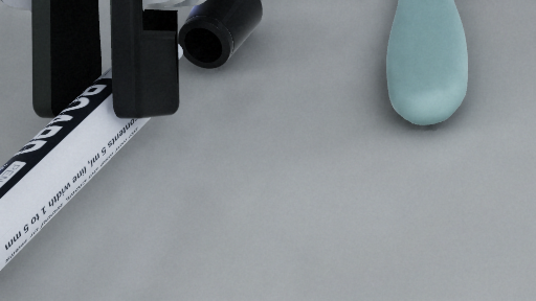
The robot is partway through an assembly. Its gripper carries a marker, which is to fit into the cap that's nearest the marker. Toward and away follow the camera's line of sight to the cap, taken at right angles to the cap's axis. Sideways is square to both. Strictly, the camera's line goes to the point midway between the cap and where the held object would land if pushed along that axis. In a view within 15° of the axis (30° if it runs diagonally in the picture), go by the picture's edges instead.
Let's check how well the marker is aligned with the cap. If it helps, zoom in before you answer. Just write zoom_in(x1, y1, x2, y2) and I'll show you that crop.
zoom_in(130, 0, 250, 120)
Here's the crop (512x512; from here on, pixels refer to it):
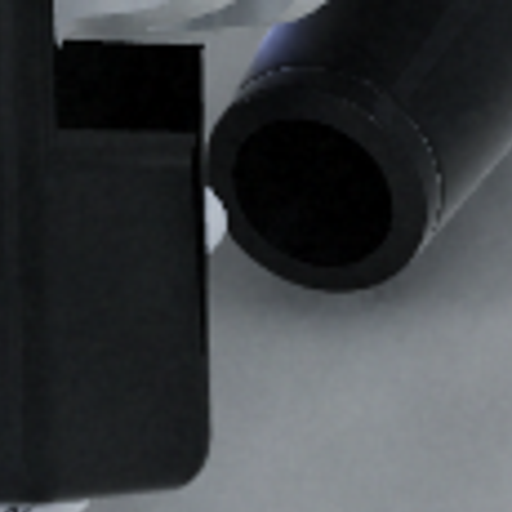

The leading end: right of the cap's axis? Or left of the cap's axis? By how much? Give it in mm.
left, 5.5 mm

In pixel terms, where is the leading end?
(195, 207)

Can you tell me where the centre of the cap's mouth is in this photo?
(312, 193)

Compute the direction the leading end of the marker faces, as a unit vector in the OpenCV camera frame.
[0.40, -0.48, 0.78]

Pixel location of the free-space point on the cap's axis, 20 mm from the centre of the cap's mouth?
(196, 354)

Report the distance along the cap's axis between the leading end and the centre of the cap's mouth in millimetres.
6.8 mm

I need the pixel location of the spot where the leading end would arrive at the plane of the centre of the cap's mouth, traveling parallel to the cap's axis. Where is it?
(235, 154)
